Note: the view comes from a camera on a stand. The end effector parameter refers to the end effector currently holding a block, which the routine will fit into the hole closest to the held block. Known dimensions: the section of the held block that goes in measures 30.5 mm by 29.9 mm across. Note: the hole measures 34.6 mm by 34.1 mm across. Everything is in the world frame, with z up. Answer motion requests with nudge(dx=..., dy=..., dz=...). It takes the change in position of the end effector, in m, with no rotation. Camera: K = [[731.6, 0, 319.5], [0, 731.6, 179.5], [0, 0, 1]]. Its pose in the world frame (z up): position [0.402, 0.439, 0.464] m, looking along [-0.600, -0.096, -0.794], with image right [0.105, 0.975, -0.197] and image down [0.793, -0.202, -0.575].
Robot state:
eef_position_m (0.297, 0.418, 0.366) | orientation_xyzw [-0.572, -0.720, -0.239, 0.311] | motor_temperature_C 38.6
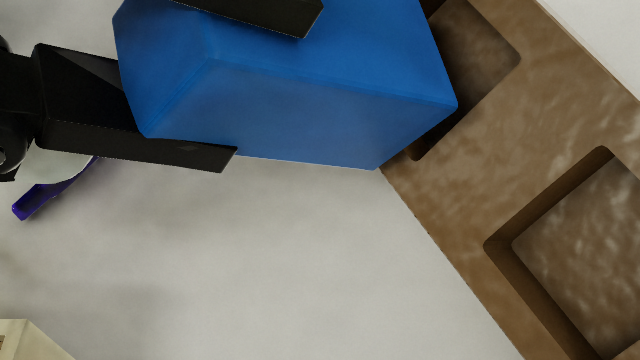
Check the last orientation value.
[-0.572, -0.720, -0.239, 0.311]
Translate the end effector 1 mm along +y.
nudge(dx=0.000, dy=0.001, dz=0.000)
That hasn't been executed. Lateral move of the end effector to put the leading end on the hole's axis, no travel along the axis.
nudge(dx=-0.004, dy=0.005, dz=0.004)
